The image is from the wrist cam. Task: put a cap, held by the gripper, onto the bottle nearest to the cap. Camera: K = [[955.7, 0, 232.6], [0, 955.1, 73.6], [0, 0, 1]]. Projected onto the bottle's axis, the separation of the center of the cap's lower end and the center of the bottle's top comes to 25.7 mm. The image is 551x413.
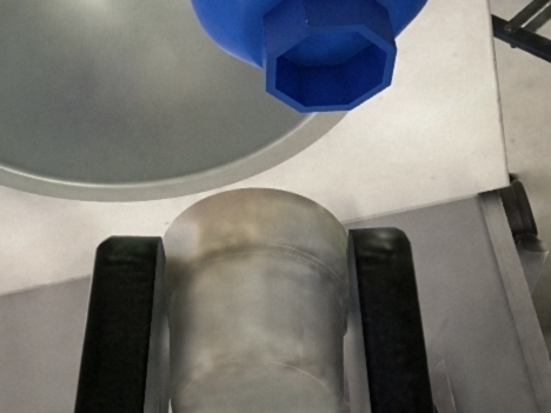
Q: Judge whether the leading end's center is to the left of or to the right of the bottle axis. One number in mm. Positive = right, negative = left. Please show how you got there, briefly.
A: Leading end at [255, 255], bottle at [330, 71]
Gap along the axis ≈ 25.7 mm
Pushed straight on, it lands at [241, 102]
Its miss has a component of 93.1 px left
Scale that way ≈ 6.88 px/mm
Offset = 93.1 / 6.88 = 13.5 mm
Answer: -13.5

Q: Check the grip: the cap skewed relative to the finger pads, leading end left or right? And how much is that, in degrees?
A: right, 1 degree

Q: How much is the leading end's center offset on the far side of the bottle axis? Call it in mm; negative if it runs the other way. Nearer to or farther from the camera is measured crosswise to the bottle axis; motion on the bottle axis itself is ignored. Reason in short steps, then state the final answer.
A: Leading end at [255, 255], bottle at [330, 71]
Gap along the axis ≈ 25.7 mm
Pushed straight on, it lands at [241, 102]
Its miss has a component of 18.5 px to the far side
Scale that way ≈ 4.4 px/mm
Offset = 18.5 / 4.4 = 4.2 mm
Answer: +4.2

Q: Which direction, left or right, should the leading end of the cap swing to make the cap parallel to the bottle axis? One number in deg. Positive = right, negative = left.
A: -3

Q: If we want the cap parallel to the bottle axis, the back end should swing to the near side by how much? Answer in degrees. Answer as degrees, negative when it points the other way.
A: -14

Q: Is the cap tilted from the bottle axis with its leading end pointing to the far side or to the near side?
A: far side
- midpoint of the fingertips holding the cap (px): [254, 268]
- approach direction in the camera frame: [-0.07, -0.75, 0.66]
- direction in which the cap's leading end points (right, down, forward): [0.02, -0.58, 0.81]
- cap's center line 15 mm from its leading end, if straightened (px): [266, 364]
